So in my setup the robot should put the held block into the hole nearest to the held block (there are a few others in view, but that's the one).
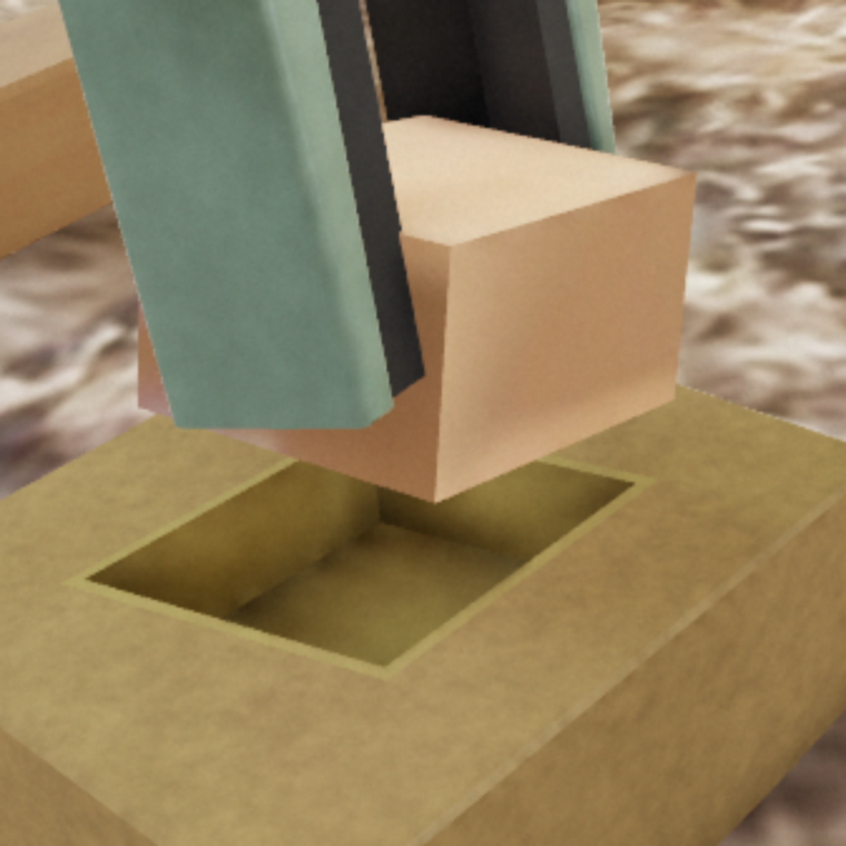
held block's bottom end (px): [410, 403]
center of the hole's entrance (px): [362, 530]
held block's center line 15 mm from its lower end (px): [418, 271]
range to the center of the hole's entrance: 20.7 cm
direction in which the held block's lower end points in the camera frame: [-0.04, 0.96, 0.27]
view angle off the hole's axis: 57 degrees
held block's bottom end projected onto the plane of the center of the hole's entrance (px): [426, 530]
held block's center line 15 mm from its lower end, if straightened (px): [394, 277]
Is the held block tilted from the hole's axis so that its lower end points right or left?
left
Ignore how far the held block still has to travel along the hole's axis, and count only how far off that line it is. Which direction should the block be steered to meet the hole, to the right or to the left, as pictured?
It should be steered to the left.
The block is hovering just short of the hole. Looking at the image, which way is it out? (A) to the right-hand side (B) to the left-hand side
A
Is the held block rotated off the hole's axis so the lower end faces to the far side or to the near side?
near side
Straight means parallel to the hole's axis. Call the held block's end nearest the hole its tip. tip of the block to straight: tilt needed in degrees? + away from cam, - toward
+5°
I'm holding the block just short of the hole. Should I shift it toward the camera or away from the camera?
I should shift it away from the camera.
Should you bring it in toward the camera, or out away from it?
Out away from it
